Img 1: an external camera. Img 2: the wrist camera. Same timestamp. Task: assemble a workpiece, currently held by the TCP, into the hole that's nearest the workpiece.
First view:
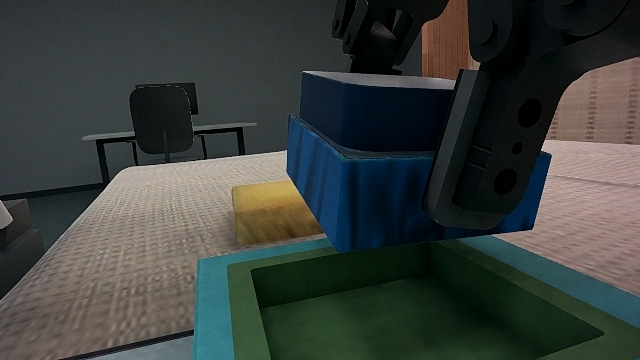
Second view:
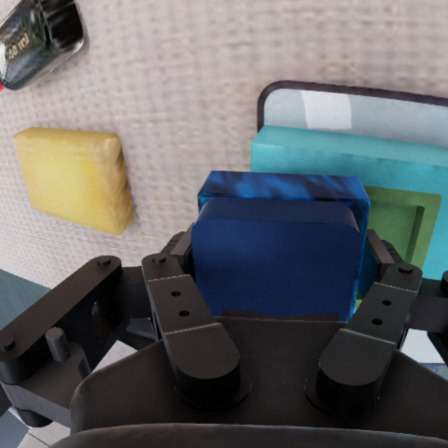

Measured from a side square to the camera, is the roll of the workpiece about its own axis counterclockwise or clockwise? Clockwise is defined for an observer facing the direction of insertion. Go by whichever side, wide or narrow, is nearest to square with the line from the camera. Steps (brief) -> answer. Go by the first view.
Across its leading end, its midline runs from [302, 203] to [469, 194]
Square to the camera, that would run from [303, 186] to [489, 211]
So it's rolled about 29° counterclockwise
So: Counterclockwise

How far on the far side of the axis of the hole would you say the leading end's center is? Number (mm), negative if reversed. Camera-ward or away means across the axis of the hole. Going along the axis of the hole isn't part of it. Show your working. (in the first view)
The first view: leading end at [392, 198], hole at [388, 297]
The second view: leading end at [284, 237], hole at [349, 253]
Let g be the gap along the axis, d the offset away from the first view's camera, and s the offset to the right in the first view
s ≈ 2.1 mm
In the first view it looks 33.3 mm out along the axis: 0.89 g + 0.47 d - 0.01 s = 33.3
In the second view it looks -30.7 mm across the axis (right is positive): -0.84 d + 0.54 s = -30.7
Solving: g = 17.4 mm, d = 37.9 mm
So: 37.9

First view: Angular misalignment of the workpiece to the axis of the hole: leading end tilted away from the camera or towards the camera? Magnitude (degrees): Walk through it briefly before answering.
If it were straight, the workpiece would be seen about 76° from end-on
It's seen about 70° from end-on
Its back end leans 76 - 70 = 6° towards the camera, so its leading end points away from the camera
So: 6° away

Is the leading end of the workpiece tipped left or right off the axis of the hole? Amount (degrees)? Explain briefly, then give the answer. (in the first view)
Leading end at [392, 198]
30 mm back along its center line: [403, 113]
If it were straight, that would be at [388, 112]
The difference has a component of 14.2 px right
At about 3.06 px/mm, that's 14.2 / 3.06 = 4.6 mm
Its back end leans asin(4.6 / 30) = 9° that way, so its leading end points left
So: 9° left

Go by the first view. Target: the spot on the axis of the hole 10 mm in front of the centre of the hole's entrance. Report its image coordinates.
[387, 262]

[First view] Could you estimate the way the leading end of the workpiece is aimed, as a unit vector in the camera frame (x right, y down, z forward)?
[-0.06, 0.95, 0.31]

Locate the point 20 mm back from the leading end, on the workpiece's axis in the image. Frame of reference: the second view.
[283, 262]

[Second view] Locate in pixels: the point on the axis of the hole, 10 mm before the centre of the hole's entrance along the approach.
[349, 266]

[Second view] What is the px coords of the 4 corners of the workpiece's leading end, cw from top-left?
[210, 168], [364, 176], [344, 291], [216, 285]

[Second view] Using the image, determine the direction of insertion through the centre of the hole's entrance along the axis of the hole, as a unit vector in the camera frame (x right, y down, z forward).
[0.21, -0.44, 0.87]

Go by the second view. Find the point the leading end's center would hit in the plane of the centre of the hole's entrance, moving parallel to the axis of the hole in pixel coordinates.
[290, 217]

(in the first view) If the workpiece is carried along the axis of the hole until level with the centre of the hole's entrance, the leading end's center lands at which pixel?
[393, 246]

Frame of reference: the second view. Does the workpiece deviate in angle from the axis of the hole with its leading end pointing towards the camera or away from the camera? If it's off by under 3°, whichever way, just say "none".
Away

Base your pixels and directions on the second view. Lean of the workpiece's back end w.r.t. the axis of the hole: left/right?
Right

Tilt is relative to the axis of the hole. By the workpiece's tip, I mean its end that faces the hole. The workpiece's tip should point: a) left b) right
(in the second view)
b
